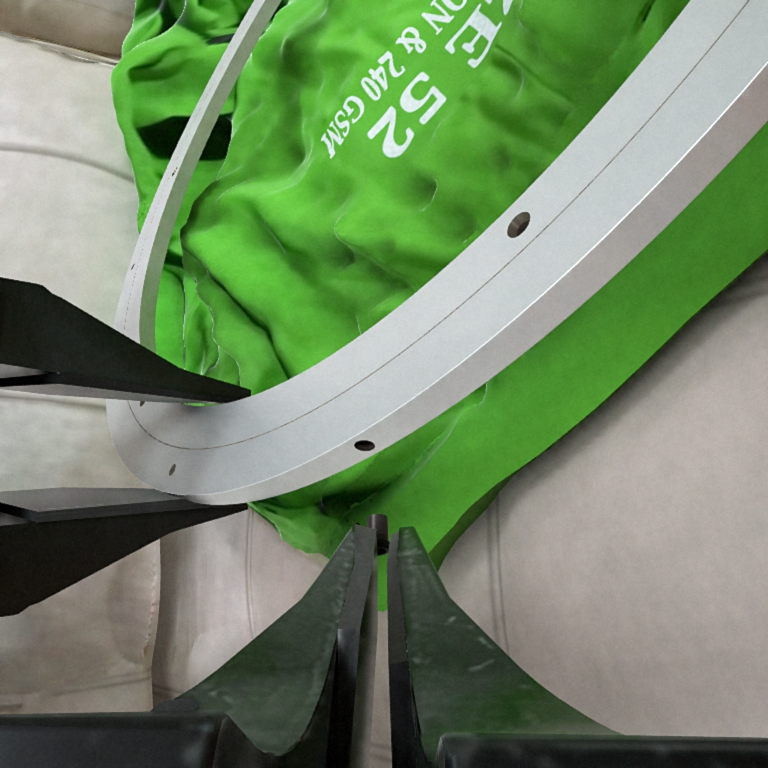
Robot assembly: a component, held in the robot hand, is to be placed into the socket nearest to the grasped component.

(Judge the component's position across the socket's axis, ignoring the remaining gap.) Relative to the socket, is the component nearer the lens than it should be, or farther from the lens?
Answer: Farther
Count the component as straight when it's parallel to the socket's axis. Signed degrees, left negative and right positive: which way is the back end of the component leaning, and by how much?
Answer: +5°
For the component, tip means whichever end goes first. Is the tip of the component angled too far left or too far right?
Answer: Too far left
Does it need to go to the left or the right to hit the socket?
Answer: left
